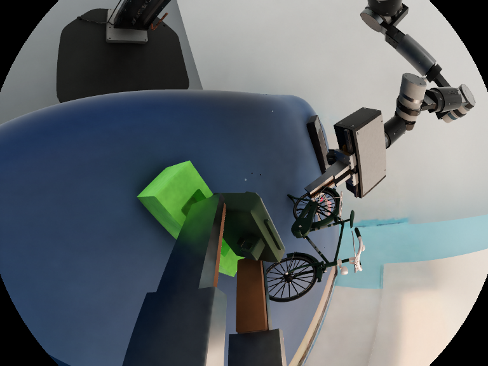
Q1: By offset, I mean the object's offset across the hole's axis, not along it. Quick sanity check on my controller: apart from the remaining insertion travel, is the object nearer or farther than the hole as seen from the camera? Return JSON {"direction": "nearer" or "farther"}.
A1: {"direction": "farther"}

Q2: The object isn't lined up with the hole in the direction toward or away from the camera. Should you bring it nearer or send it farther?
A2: Nearer

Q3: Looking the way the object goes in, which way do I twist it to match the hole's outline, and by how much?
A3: Counterclockwise, 3°

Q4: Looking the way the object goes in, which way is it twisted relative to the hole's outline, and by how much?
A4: Clockwise, 3°
